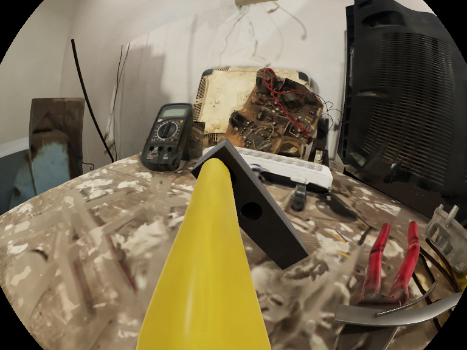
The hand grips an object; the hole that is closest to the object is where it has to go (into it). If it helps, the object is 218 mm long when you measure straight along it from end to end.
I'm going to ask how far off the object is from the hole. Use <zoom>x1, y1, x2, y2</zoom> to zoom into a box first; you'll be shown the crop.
<zoom>160, 100, 300, 240</zoom>
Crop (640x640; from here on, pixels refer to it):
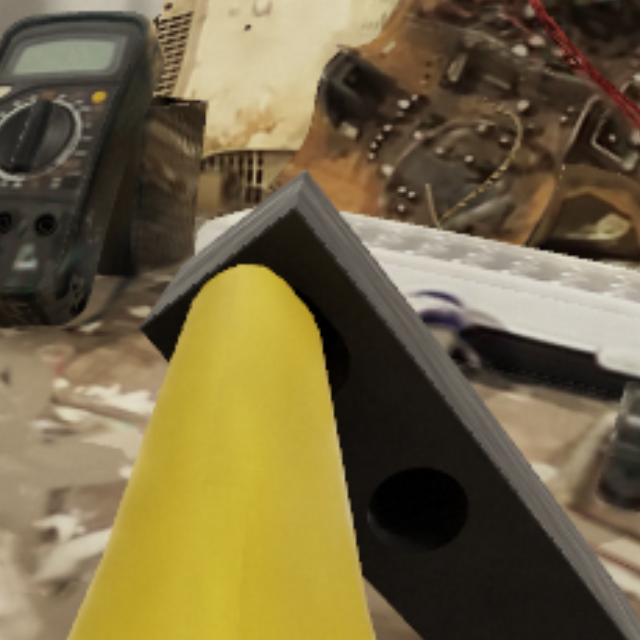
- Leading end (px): (256, 321)
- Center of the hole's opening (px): (283, 351)
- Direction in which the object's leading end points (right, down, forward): [-0.06, -0.38, 0.92]
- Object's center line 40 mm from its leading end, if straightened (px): (203, 504)
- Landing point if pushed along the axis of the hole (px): (258, 314)
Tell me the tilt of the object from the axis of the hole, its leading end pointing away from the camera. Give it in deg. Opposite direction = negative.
-1
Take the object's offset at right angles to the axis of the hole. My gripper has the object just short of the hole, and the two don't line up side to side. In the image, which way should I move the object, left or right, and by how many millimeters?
Right, 3.9 mm
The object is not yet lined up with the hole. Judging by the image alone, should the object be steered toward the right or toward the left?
Toward the right
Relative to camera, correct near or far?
Far
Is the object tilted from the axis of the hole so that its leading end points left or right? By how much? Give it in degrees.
Left, 4°
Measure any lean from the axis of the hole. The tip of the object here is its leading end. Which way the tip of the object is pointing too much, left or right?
It points too much to the left.
